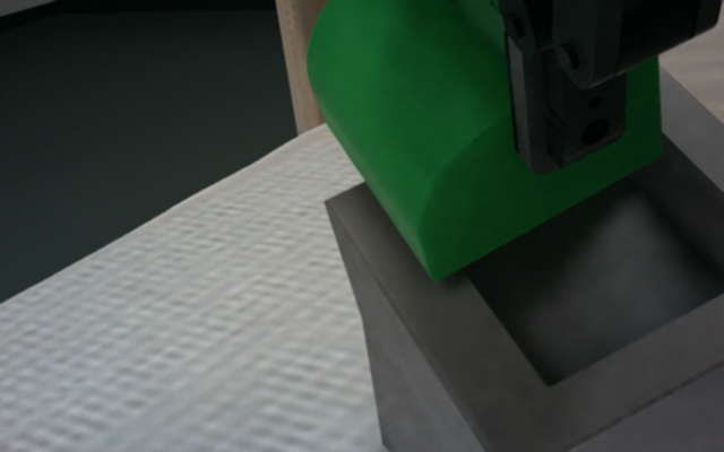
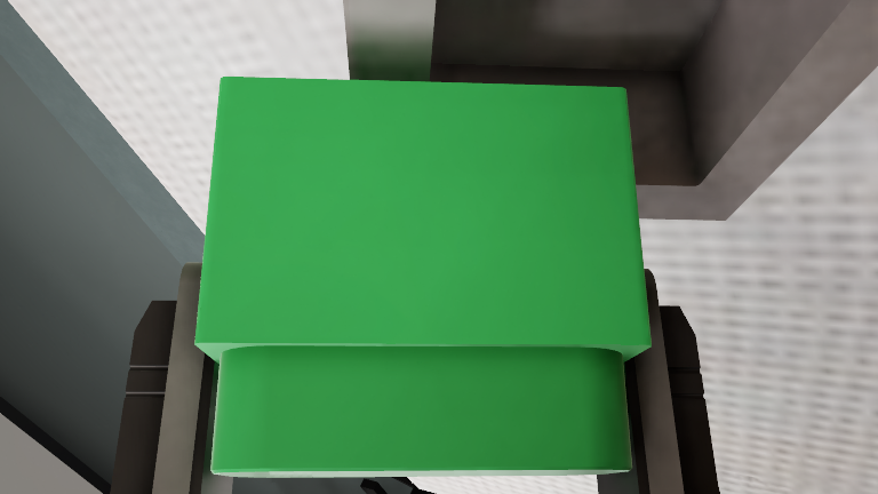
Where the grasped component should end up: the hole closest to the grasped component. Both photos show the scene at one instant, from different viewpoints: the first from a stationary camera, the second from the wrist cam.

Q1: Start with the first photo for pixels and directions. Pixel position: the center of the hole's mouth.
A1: (590, 228)

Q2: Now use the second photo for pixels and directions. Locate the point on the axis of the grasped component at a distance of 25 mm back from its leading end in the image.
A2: (418, 295)

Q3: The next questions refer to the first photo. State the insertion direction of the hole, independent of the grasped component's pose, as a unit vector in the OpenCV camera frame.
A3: [0.18, 0.62, 0.77]

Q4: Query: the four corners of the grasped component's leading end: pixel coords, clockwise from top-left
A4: (323, 120), (526, 11), (664, 154), (434, 283)

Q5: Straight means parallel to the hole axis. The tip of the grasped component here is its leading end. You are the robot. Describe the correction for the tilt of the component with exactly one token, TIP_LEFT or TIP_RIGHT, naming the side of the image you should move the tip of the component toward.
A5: TIP_LEFT

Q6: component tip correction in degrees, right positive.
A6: -3.4

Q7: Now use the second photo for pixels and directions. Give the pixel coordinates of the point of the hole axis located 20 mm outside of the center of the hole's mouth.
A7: (606, 201)

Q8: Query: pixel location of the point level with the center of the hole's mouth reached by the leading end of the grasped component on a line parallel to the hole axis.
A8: (419, 125)

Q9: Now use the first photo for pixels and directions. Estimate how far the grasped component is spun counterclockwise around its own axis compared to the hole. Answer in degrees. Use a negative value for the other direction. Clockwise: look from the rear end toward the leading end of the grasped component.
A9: -0.4

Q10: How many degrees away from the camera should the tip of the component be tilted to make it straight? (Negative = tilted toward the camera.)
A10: -2.4°

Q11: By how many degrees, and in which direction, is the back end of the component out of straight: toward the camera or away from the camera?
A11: 2.4°, toward the camera

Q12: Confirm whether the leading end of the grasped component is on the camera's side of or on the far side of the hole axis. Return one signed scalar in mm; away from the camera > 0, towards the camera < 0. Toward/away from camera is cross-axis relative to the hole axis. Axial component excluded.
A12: +24.7

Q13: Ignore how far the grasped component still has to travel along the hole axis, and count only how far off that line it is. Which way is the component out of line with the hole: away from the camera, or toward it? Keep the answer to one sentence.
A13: It is out of line away from the camera.

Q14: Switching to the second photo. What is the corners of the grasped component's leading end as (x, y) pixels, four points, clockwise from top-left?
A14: (218, 76), (628, 87), (547, 226), (276, 222)

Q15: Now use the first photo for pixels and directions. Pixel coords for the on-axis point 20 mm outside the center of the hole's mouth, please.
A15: (588, 173)

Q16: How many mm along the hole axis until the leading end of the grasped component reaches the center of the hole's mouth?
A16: 9.2 mm

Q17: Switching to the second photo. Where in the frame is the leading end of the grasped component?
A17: (418, 167)

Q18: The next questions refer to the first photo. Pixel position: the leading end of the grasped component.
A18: (484, 136)

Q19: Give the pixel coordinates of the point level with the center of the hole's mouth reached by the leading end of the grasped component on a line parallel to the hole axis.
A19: (487, 160)

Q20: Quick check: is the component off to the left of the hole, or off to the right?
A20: It's off to the left.

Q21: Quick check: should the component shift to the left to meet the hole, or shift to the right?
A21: It should shift to the right.

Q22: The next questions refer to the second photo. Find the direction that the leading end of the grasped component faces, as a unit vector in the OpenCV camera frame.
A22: [-0.01, -0.95, 0.32]

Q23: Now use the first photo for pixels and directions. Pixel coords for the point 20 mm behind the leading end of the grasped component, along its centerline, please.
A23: (471, 81)

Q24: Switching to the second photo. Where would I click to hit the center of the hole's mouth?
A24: (596, 104)

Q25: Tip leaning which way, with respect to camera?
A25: Toward the camera.

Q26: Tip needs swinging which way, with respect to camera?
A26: Away from the camera.

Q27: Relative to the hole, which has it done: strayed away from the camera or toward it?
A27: away

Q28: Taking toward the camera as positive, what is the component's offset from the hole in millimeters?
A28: -3.7 mm
